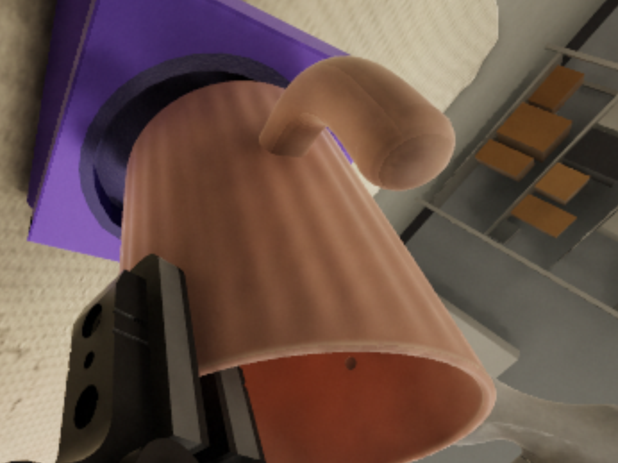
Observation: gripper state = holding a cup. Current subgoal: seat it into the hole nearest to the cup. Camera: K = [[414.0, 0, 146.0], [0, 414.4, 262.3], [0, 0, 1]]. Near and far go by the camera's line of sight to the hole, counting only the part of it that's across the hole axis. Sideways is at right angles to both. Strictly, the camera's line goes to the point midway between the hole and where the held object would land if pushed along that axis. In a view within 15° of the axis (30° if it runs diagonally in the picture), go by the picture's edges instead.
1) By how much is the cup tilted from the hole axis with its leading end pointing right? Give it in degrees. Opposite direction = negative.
3.3
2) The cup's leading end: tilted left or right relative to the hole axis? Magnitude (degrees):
right, 3.3 degrees
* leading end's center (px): (224,176)
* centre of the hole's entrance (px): (196,176)
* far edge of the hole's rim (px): (218,243)
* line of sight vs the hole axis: 36.5 degrees
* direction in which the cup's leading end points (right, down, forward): [-0.02, -0.74, 0.68]
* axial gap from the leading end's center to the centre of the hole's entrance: 5.7 mm
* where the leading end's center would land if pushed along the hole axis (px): (221,168)
